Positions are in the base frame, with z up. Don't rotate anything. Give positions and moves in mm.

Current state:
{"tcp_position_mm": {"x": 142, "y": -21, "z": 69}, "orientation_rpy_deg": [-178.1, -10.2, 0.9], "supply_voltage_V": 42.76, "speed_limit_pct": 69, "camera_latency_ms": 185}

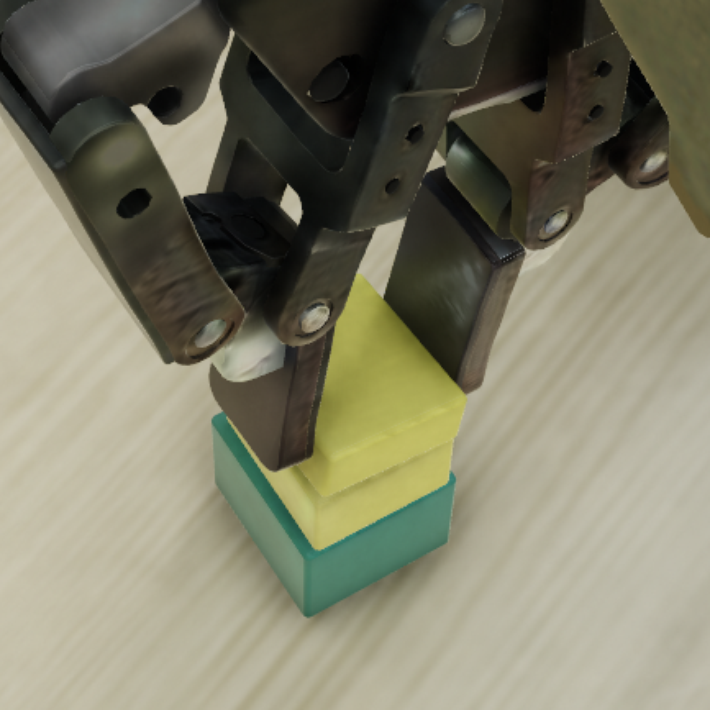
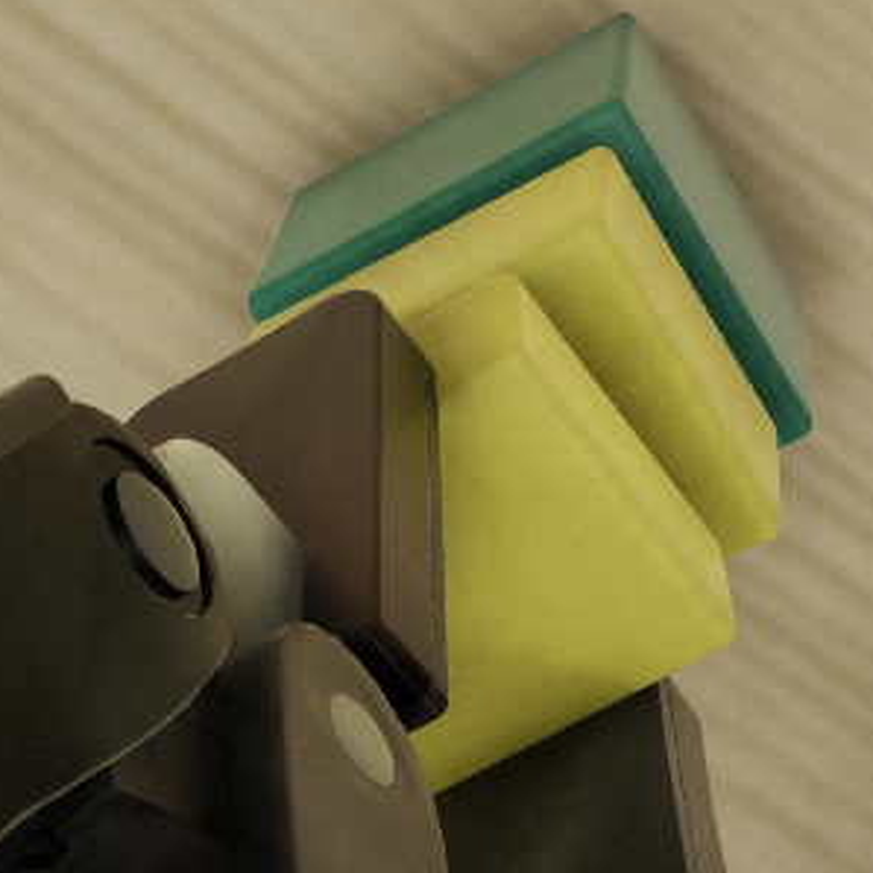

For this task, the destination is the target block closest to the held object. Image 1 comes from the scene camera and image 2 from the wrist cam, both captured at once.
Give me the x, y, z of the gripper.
{"x": 142, "y": -21, "z": 69}
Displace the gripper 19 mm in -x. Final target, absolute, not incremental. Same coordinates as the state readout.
{"x": 123, "y": -21, "z": 69}
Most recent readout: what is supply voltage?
42.76 V
